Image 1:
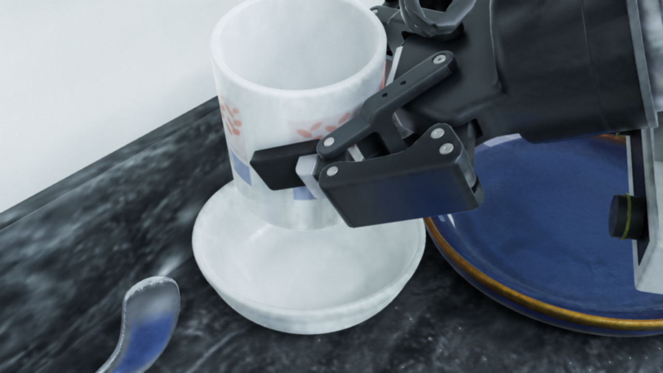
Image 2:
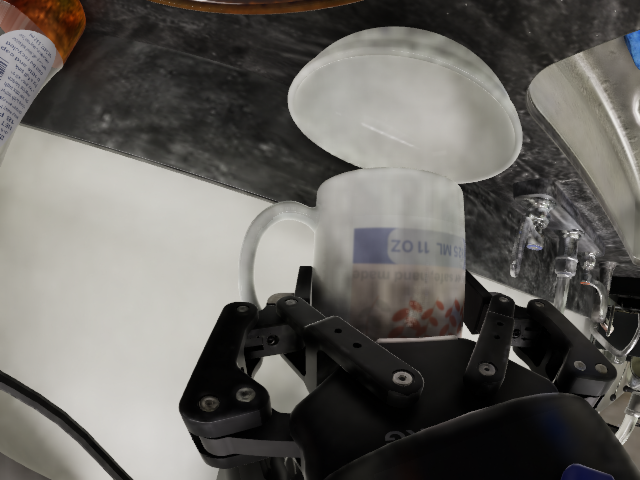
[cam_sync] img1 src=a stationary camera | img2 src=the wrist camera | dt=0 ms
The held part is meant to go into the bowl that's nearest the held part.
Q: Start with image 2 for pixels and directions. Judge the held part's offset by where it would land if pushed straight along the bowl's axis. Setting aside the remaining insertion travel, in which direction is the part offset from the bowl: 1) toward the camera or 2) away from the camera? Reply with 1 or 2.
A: 2
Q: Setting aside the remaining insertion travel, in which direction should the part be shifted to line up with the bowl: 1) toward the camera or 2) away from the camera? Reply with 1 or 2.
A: 1
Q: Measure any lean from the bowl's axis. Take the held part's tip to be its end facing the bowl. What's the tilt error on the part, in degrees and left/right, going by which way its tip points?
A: 12° left
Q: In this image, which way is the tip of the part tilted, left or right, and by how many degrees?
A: Left, 12 degrees
